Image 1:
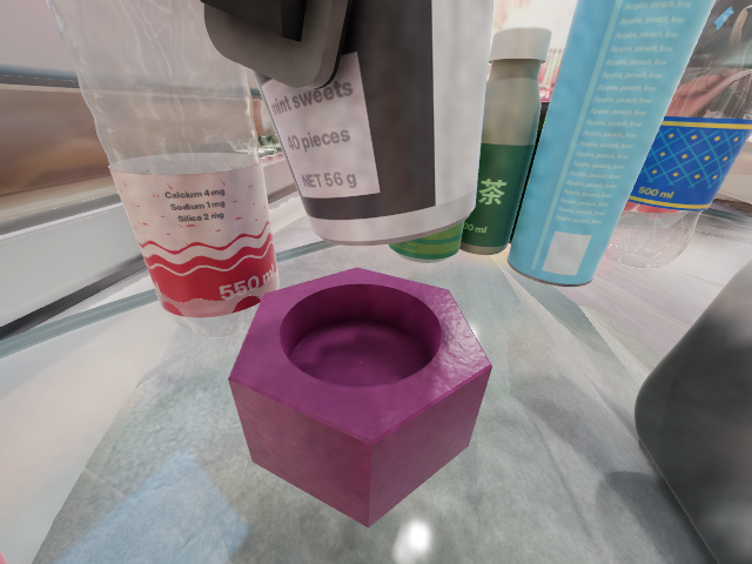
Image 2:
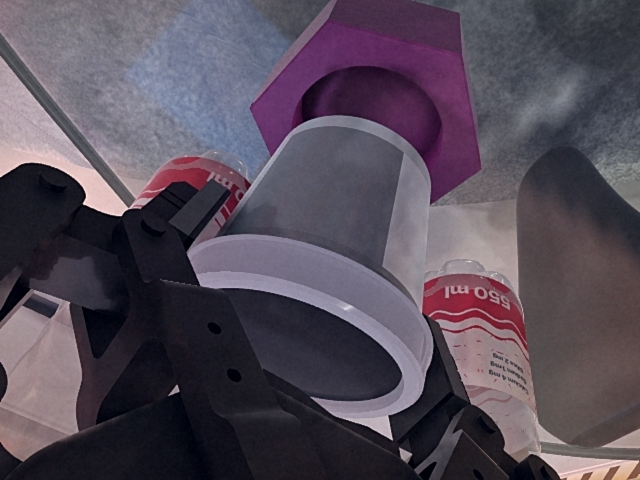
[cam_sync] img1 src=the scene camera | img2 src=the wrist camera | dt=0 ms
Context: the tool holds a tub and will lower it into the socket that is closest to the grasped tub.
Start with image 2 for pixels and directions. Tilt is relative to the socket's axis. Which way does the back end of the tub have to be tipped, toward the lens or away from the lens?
Toward the lens

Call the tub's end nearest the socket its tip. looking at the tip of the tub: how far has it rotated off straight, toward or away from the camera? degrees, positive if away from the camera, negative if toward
-11°

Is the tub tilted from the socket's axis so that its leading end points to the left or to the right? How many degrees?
5° right

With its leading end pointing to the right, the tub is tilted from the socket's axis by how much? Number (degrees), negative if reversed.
5

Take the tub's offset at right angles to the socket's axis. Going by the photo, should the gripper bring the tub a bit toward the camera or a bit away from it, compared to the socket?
A bit away from the camera, 10 mm.

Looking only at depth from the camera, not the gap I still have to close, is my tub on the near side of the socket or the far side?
It's on the near side.

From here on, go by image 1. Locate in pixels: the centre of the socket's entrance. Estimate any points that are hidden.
[361, 323]

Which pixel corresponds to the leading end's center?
[392, 218]

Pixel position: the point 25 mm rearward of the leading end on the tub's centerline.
[380, 134]

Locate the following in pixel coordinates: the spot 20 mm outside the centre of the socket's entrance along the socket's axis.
[362, 278]

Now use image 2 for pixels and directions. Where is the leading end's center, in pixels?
[353, 176]

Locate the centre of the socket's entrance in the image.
[365, 139]

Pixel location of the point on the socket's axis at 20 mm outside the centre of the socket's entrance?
[359, 166]

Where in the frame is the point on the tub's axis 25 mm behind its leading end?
[333, 231]

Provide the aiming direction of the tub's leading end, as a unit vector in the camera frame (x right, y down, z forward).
[0.28, -0.75, 0.60]

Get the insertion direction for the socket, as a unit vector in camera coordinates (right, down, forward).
[0.18, -0.65, 0.74]

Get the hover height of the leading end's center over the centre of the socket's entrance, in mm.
42

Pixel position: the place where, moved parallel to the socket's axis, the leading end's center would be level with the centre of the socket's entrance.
[367, 117]

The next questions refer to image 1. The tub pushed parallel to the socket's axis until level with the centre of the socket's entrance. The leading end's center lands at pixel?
[386, 320]

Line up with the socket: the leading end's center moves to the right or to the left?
left

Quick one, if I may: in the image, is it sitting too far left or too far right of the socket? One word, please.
right
